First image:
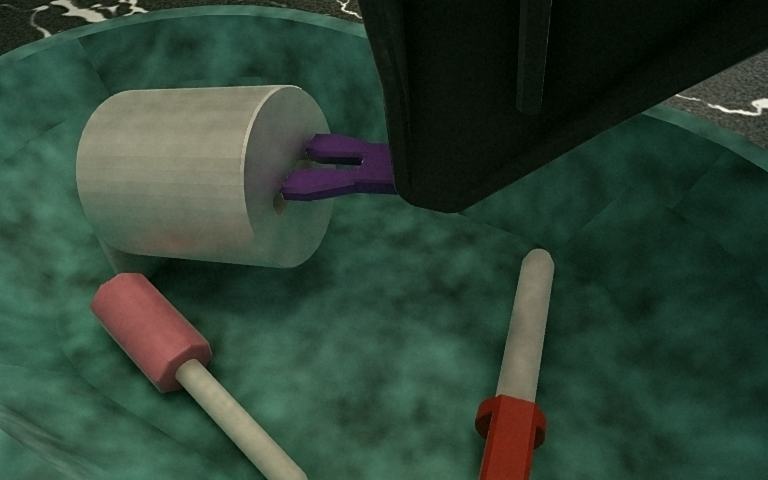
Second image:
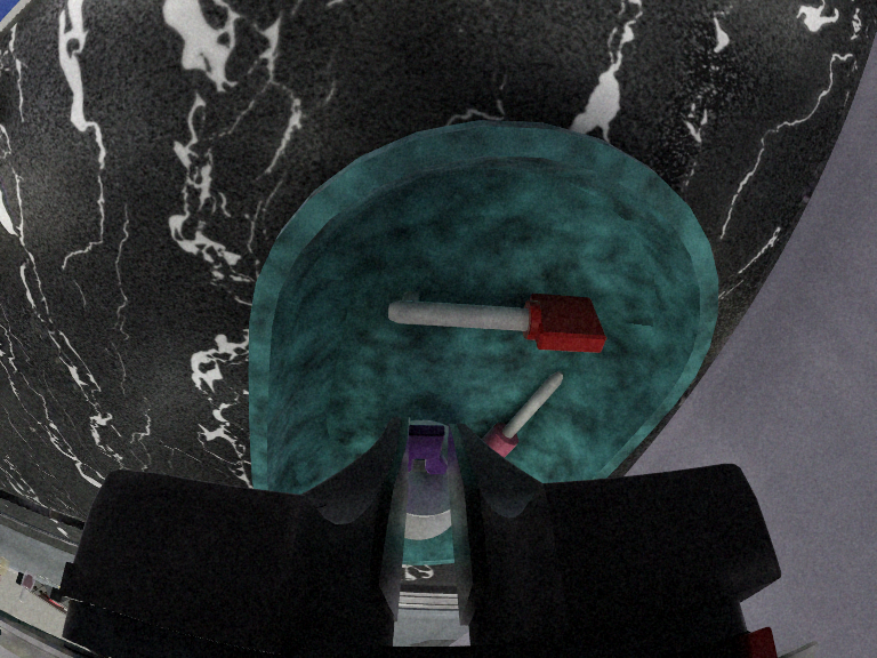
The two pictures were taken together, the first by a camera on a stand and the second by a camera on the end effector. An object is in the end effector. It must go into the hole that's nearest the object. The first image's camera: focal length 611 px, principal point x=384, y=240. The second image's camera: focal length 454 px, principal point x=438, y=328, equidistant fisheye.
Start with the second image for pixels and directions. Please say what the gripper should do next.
Shift the object 1.7 mm to the right and 2.4 mm further from the camera. Then guide it straight in.
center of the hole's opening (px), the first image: x=295, y=178
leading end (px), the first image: x=298, y=165
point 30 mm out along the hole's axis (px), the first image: x=416, y=181
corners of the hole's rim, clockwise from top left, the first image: x=312, y=141, x=317, y=157, x=278, y=218, x=271, y=201
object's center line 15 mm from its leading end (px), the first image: x=357, y=167
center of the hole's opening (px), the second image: x=423, y=466
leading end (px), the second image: x=418, y=470
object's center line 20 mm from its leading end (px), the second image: x=420, y=450
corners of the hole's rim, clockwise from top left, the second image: x=395, y=459, x=451, y=461, x=452, y=472, x=394, y=470
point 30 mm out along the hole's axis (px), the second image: x=429, y=435
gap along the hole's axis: 0.5 mm
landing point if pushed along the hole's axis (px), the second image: x=418, y=470
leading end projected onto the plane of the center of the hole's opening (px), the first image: x=296, y=165

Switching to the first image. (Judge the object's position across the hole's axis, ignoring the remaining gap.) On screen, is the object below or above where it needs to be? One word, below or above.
above
